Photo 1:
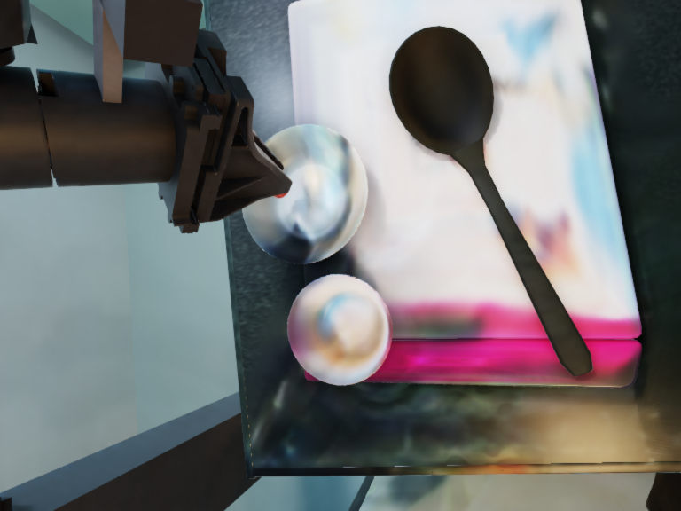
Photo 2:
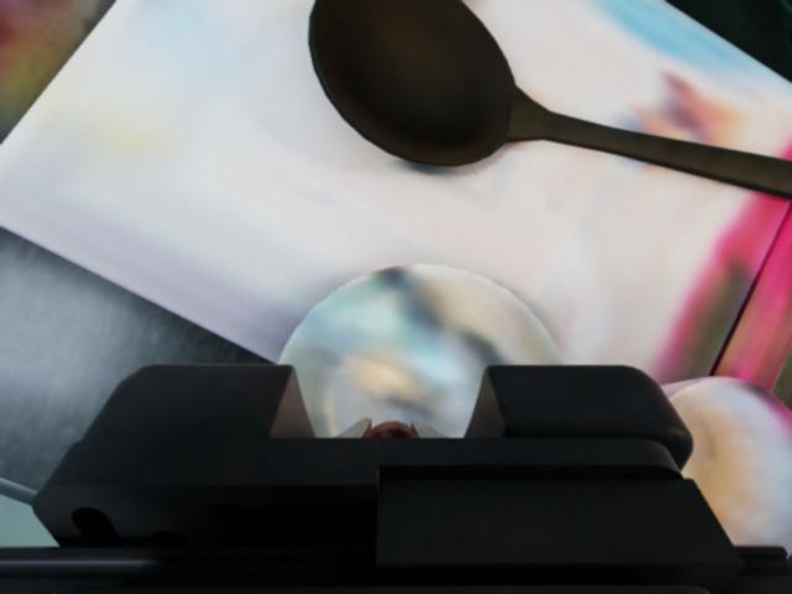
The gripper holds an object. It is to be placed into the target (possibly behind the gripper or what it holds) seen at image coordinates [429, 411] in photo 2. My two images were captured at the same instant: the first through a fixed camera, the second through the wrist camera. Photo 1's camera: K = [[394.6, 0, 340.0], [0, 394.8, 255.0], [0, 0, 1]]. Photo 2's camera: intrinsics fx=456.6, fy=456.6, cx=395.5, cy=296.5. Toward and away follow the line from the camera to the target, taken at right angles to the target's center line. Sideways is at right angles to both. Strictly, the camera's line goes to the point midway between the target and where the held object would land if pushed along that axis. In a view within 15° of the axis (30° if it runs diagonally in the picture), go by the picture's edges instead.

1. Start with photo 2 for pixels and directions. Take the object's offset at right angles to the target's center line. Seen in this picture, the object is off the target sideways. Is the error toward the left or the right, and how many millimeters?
Toward the left, 15.1 mm
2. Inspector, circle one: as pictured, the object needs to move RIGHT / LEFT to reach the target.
Right
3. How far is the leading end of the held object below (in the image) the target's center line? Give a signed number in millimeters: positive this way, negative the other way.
12.0
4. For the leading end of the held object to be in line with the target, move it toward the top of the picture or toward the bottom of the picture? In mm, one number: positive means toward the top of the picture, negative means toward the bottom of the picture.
12.0
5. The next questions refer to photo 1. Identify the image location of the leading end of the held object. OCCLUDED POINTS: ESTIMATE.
(280, 186)
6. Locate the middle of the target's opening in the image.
(301, 192)
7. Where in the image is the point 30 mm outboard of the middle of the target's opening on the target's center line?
(286, 182)
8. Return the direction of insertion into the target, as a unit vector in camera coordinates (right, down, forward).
[0.30, 0.10, 0.95]
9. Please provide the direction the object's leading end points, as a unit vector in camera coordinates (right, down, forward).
[0.37, 0.06, 0.93]
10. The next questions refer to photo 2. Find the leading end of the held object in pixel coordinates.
(390, 448)
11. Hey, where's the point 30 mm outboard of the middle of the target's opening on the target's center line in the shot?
(450, 431)
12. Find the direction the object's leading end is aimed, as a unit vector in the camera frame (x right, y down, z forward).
[-0.14, -0.03, 0.99]
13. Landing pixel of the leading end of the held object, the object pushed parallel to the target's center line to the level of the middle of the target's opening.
(389, 445)
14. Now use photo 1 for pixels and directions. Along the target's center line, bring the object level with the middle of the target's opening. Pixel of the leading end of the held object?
(281, 186)
